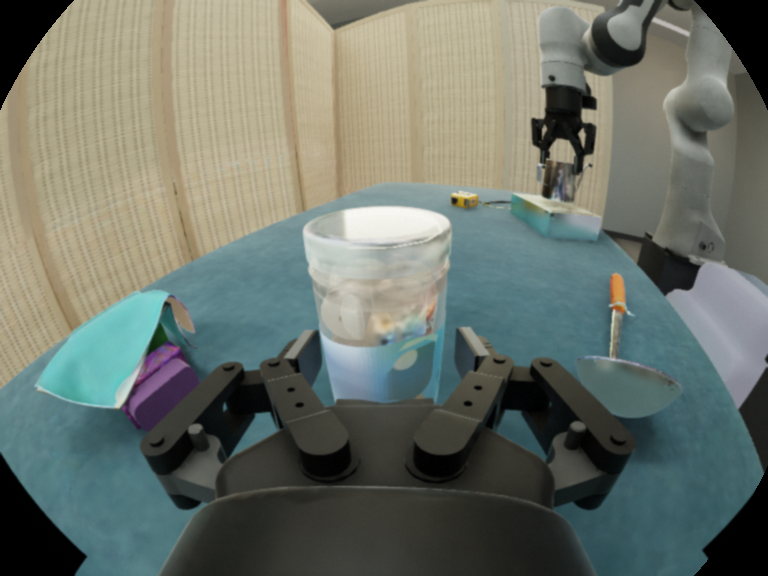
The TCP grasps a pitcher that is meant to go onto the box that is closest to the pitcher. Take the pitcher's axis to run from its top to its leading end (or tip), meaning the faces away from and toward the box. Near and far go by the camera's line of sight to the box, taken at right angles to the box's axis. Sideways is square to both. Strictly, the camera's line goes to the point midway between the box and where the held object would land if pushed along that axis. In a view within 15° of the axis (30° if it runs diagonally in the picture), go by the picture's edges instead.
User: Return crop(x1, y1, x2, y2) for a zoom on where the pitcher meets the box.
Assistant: crop(480, 100, 640, 260)
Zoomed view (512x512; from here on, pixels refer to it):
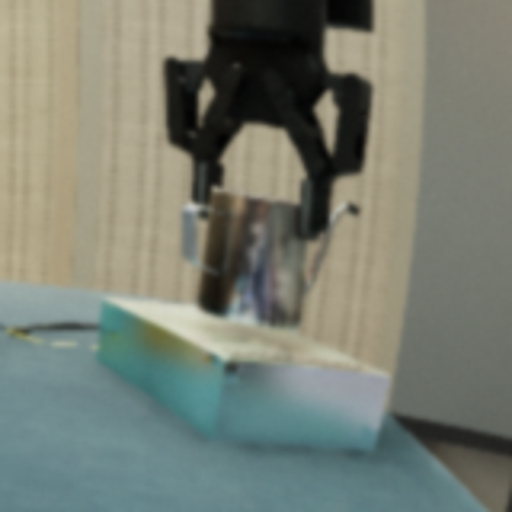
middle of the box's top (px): x=236, y=330
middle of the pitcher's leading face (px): x=248, y=317
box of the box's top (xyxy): [101, 297, 391, 376]
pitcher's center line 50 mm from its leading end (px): x=256, y=240
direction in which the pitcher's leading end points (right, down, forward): [0.03, 0.88, 0.47]
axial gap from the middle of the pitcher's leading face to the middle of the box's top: 9.9 mm
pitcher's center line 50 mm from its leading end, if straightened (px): x=255, y=240
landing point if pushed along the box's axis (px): x=246, y=332
